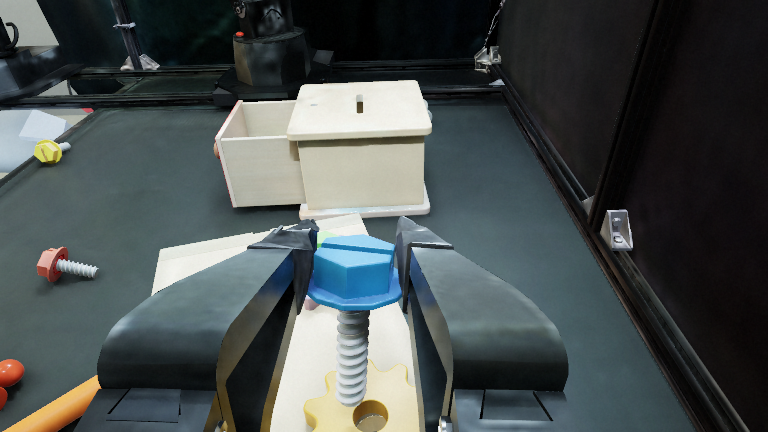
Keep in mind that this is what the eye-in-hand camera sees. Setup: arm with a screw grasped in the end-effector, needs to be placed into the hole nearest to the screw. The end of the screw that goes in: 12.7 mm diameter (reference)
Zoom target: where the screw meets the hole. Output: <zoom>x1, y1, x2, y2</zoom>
<zoom>250, 212, 470, 432</zoom>
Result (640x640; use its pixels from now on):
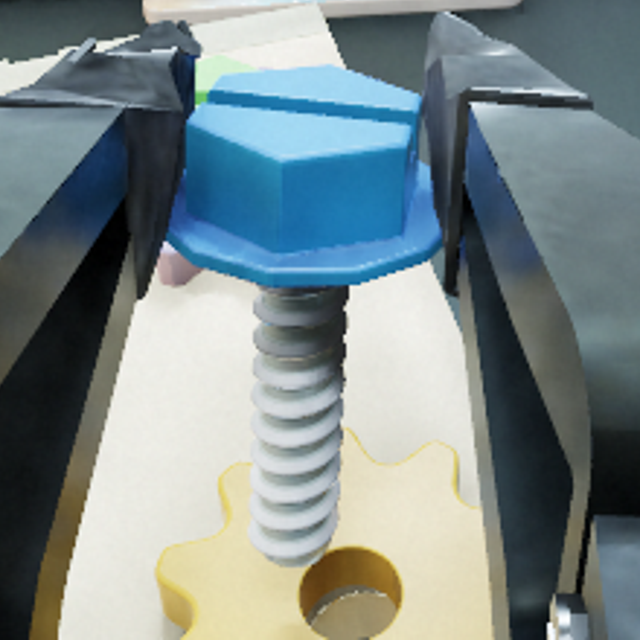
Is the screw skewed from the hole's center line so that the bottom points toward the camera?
yes
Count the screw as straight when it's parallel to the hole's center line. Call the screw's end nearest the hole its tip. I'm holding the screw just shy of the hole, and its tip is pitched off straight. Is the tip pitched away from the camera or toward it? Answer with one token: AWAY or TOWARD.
TOWARD
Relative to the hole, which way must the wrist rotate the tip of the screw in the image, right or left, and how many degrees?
Right, 6 degrees
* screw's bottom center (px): [292, 537]
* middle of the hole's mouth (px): [350, 593]
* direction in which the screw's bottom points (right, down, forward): [-0.05, 0.94, 0.33]
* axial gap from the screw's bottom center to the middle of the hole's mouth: 12.7 mm
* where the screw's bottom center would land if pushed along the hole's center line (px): [299, 594]
